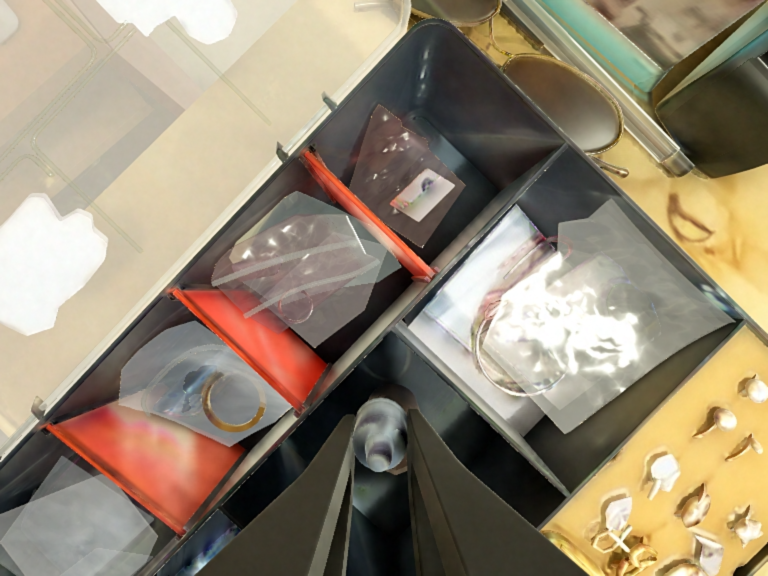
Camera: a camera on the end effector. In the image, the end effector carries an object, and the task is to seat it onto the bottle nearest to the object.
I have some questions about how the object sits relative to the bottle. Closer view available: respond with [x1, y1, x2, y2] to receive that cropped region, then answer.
[300, 360, 460, 520]
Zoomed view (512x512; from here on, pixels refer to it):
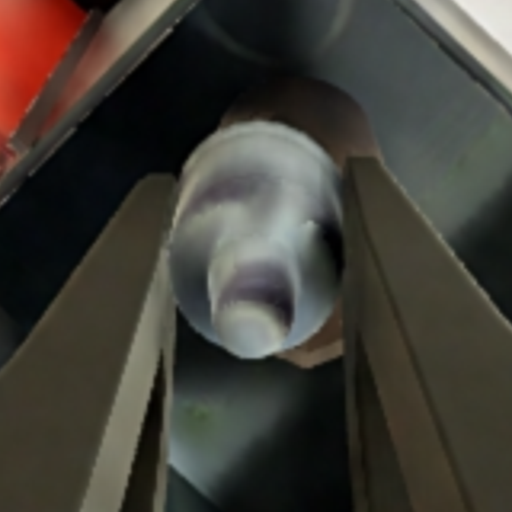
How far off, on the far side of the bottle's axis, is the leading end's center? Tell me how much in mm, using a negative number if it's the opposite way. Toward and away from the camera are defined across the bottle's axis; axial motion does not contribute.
-10.3
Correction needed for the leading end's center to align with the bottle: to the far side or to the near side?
Far side
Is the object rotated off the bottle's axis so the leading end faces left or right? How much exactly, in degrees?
1° right
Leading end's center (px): (261, 205)
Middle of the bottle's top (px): (307, 303)
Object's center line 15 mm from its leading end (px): (257, 281)
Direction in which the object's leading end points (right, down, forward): [0.02, -0.04, 1.00]
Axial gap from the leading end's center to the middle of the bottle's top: 0.9 mm
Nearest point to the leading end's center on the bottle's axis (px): (307, 308)
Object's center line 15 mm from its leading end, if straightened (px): (260, 282)
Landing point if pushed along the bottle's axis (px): (261, 201)
